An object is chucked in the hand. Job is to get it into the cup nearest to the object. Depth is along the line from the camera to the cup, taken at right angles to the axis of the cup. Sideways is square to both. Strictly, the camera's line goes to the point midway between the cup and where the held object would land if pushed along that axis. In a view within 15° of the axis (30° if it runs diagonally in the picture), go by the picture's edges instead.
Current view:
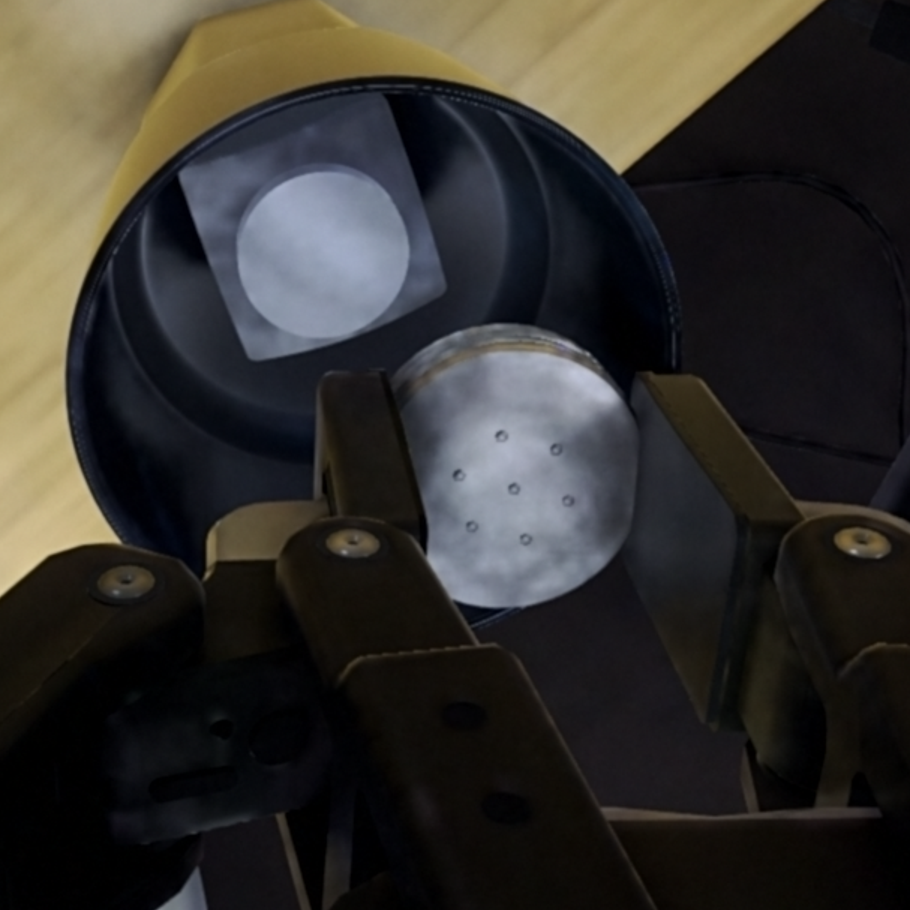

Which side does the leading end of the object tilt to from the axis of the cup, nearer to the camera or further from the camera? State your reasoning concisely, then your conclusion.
If it were straight, the object would be seen about 29° from end-on
It's seen about 23° from end-on
Its tail end leans 29 - 23 = 6° nearer to the camera, so its leading end points further from the camera
=> further

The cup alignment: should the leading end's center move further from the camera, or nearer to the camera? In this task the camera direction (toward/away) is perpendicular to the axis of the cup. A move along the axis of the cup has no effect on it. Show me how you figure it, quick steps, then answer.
Leading end at (496,454), cup at (378,387)
Gap along the axis ≈ 19.4 mm
Pushed straight in, it lands at (463,386)
Its miss has a component of 32.1 px further from the camera
Scale that way ≈ 7.29 px/mm
Offset = 32.1 / 7.29 = 4.4 mm
=> nearer

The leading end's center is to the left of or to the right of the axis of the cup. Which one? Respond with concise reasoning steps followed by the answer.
Leading end at (496,454), cup at (378,387)
Gap along the axis ≈ 19.4 mm
Pushed straight in, it lands at (463,386)
Its miss has a component of 77.9 px to the right
Scale that way ≈ 8.11 px/mm
Offset = 77.9 / 8.11 = 9.6 mm
=> right

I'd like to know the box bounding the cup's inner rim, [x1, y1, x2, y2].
[80, 92, 667, 640]

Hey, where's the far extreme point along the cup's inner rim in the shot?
(480,616)

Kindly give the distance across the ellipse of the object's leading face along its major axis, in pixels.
273

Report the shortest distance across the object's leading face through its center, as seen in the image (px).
249

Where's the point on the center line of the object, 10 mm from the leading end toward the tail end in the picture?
(513,486)

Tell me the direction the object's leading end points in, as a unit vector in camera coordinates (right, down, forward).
[-0.04, -0.30, 0.95]

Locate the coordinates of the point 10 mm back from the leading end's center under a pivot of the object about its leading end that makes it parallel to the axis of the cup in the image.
(516,495)
